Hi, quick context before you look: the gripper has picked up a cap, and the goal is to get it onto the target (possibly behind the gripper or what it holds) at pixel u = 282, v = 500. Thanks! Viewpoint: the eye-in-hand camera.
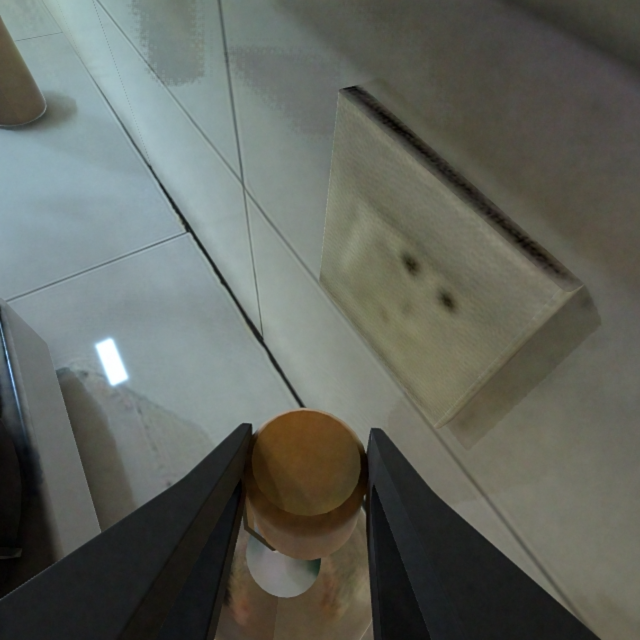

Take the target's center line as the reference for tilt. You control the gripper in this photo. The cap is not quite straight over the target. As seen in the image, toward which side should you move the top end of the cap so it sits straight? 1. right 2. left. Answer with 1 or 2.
2
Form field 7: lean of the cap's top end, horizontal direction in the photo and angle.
Right, 2°
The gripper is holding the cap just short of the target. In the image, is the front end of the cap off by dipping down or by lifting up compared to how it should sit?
down
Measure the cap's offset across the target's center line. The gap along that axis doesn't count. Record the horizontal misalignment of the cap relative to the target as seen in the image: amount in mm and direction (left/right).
7.4 mm right
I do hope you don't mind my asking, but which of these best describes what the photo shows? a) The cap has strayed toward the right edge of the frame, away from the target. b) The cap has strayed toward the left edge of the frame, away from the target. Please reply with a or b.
a
